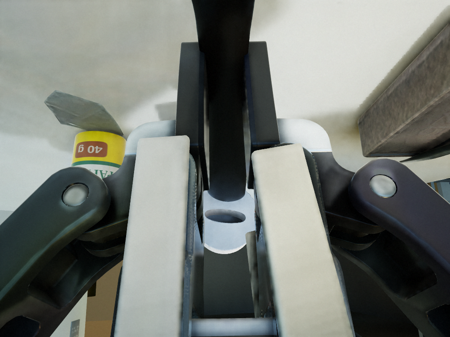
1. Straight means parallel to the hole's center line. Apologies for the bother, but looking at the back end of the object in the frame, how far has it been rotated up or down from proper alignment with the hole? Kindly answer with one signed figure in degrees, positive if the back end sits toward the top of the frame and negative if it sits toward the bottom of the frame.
+11°
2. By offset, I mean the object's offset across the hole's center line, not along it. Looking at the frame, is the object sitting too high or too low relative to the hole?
Too high
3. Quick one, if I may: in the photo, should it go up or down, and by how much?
Down, 6.5 mm
